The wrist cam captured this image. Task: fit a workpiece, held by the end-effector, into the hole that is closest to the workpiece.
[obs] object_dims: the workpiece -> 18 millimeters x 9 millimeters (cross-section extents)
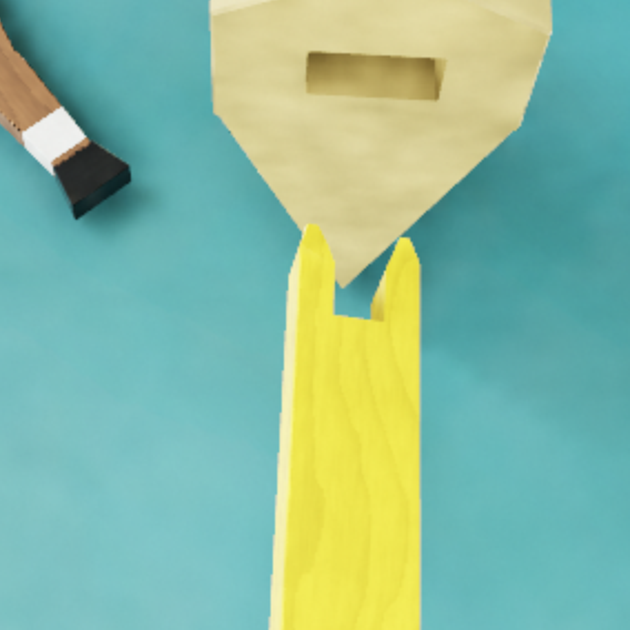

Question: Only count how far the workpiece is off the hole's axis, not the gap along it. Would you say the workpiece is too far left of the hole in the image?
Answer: Yes

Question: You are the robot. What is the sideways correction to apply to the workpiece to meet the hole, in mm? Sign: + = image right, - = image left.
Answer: +2.7 mm

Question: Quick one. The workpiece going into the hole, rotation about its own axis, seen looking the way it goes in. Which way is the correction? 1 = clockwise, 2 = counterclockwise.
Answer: 2

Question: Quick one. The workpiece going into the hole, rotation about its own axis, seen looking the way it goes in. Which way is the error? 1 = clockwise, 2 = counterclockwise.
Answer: 1

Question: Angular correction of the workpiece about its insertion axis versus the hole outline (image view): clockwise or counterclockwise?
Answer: counterclockwise

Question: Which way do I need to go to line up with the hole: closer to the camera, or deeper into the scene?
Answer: Deeper into the scene.

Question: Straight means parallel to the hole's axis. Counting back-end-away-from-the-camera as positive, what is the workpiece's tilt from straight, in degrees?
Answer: -11 degrees

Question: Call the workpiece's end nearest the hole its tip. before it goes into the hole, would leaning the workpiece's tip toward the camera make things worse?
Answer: no

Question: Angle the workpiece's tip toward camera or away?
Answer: toward
